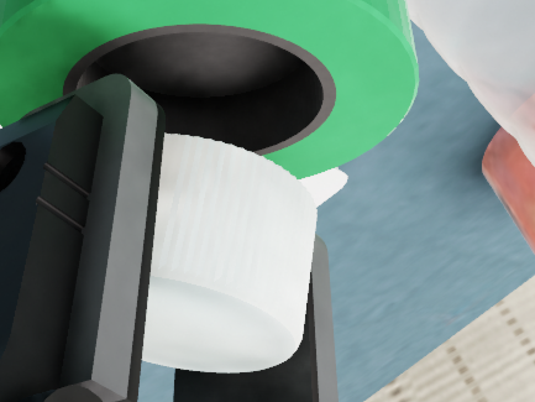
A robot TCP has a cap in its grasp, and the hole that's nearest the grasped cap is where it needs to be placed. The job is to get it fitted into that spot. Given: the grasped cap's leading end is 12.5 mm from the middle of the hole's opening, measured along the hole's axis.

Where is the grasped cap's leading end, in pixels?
[195, 195]
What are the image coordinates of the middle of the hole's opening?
[199, 101]
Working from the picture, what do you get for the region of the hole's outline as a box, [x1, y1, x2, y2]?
[75, 32, 323, 157]
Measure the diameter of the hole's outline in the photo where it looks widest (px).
248 px
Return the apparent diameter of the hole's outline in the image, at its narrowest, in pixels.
125 px
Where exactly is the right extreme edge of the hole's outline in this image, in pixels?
[322, 102]
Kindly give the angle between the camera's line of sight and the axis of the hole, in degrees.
60°
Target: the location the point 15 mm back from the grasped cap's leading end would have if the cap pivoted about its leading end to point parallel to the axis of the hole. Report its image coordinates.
[194, 309]
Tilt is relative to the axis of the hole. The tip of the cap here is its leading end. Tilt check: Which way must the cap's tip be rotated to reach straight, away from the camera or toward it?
The tip must be rotated 2° toward the camera.
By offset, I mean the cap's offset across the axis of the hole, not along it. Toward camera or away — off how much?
3.4 mm away from the camera.
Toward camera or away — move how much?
3.4 mm toward the camera.
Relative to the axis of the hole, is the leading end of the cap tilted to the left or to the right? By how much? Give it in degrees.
Right, 10°
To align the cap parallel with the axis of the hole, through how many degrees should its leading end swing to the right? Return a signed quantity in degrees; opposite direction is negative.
-10
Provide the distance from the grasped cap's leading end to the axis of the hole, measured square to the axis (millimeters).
3.5 mm
